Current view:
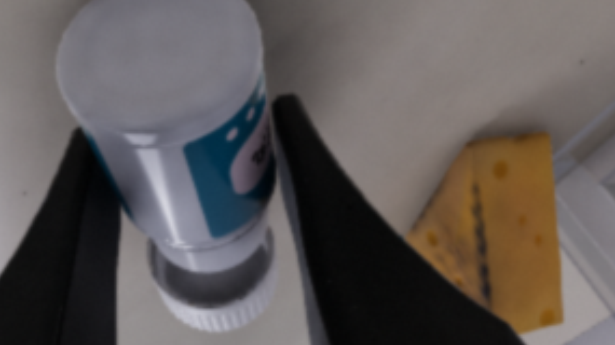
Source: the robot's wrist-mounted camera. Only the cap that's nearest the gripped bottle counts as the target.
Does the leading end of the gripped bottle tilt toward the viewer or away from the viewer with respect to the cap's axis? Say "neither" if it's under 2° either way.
neither
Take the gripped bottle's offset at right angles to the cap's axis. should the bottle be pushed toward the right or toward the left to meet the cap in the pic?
toward the left
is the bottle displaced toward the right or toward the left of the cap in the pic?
toward the right
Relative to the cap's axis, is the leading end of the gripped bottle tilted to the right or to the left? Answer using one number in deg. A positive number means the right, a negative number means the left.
1
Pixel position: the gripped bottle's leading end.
x=208, y=214
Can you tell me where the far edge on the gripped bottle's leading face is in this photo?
x=193, y=165
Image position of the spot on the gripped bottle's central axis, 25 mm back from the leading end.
x=192, y=164
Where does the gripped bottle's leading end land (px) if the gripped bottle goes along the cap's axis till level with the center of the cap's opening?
x=216, y=243
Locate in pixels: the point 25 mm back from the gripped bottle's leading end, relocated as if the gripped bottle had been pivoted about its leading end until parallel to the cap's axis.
x=193, y=162
